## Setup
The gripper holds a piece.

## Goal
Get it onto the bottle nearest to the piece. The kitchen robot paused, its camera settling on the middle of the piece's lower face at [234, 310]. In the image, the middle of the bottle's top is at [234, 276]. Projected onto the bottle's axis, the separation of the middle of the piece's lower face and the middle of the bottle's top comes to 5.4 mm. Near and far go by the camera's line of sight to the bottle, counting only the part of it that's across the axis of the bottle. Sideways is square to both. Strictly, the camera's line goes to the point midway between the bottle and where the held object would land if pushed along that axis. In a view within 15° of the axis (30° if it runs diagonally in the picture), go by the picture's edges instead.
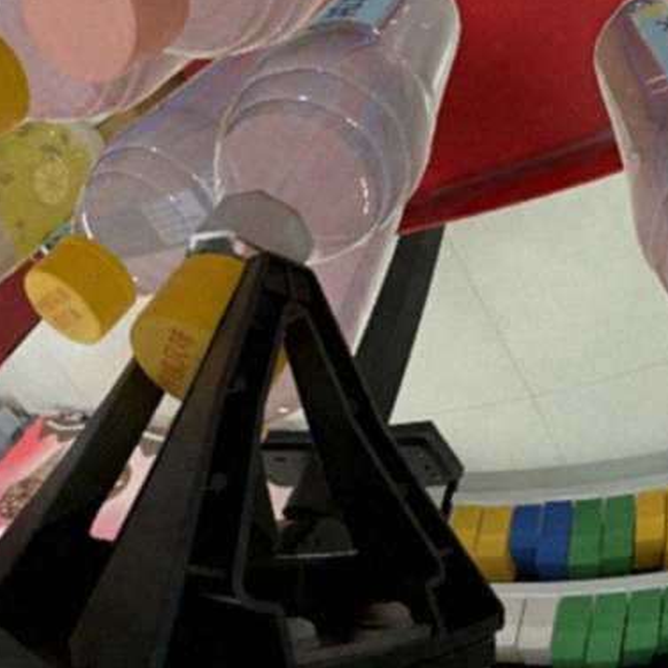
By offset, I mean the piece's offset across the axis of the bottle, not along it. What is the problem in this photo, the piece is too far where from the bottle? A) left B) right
B
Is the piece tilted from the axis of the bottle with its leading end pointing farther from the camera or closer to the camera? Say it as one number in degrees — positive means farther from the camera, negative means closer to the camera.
1
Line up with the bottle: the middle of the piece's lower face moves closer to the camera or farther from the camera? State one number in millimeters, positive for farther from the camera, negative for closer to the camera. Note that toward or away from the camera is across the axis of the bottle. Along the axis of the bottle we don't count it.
-3.4
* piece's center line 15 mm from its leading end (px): [200, 358]
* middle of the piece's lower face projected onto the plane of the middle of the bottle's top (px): [245, 294]
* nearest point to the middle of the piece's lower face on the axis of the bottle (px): [223, 292]
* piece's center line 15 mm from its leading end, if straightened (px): [201, 360]
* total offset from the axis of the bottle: 5.5 mm
